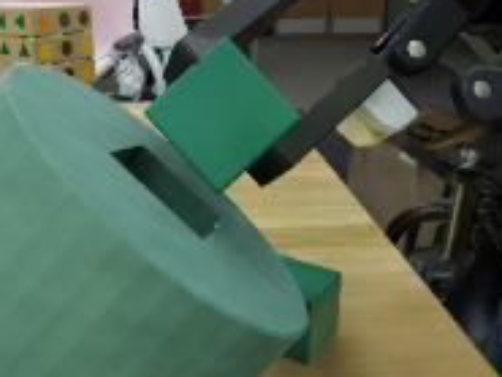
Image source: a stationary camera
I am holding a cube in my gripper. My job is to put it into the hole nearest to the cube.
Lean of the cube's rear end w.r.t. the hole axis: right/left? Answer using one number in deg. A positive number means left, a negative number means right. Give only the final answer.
-6
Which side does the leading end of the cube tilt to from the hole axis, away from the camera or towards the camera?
Towards
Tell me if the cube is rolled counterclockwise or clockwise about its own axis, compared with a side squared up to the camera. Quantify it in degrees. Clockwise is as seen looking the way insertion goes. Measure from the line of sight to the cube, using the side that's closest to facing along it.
Clockwise, 6°
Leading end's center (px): x=183, y=157
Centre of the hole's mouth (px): x=171, y=188
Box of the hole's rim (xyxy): [107, 144, 223, 243]
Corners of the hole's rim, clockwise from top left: x=107, y=152, x=142, y=144, x=223, y=219, x=205, y=243
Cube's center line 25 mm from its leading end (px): x=259, y=87
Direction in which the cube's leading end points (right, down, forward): [-0.74, 0.67, -0.01]
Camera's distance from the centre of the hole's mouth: 14.3 cm
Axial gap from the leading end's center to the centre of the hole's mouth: 7.4 mm
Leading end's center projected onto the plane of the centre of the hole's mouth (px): x=163, y=179
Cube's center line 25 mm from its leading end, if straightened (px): x=253, y=79
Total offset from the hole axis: 3.4 mm
